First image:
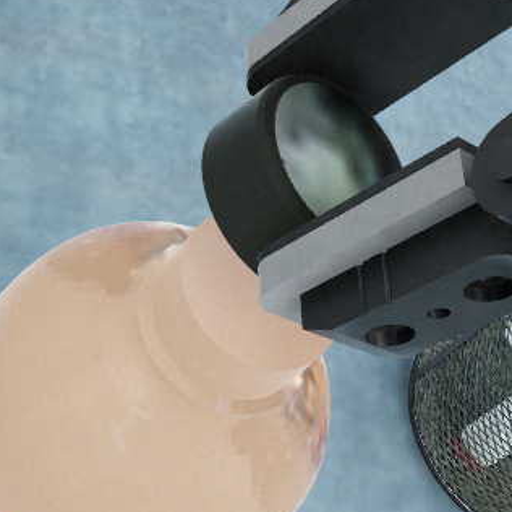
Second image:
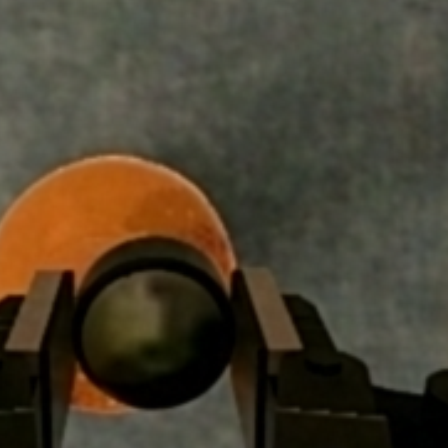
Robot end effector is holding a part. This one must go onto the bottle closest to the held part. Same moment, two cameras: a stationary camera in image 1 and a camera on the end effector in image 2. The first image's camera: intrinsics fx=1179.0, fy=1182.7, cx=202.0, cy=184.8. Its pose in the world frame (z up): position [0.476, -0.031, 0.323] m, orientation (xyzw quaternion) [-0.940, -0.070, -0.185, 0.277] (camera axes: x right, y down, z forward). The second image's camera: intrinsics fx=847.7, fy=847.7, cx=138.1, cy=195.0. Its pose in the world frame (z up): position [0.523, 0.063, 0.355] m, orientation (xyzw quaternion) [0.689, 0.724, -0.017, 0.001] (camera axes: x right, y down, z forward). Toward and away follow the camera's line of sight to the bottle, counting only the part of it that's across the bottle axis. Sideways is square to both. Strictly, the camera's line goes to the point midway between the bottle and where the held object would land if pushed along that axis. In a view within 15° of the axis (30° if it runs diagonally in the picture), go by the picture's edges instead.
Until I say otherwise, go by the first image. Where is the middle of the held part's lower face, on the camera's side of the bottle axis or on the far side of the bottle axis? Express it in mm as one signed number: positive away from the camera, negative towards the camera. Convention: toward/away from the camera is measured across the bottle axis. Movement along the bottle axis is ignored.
9.0

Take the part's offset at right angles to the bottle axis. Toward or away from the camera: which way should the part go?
Toward the camera

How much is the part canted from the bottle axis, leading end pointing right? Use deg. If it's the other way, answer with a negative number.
-12

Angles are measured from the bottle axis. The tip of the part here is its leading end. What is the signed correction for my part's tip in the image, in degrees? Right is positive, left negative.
12°
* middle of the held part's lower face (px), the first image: (275, 205)
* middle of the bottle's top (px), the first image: (263, 286)
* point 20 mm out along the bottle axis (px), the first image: (327, 222)
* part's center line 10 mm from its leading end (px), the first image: (321, 177)
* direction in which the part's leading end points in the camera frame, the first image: [-0.62, 0.42, 0.66]
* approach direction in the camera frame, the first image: [-0.39, 0.49, 0.78]
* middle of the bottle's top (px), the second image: (96, 303)
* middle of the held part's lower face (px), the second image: (153, 307)
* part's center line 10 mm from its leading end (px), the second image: (152, 327)
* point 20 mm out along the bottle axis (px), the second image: (88, 314)
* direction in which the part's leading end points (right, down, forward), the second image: [0.03, -0.24, 0.97]
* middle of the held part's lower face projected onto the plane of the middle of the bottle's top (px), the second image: (153, 304)
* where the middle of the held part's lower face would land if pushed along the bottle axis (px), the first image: (262, 220)

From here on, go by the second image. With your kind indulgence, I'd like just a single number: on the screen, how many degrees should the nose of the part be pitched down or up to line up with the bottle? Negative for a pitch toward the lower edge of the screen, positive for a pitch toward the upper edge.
-16°

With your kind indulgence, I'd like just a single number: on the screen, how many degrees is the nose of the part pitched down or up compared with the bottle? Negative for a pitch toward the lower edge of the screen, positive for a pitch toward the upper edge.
+16°
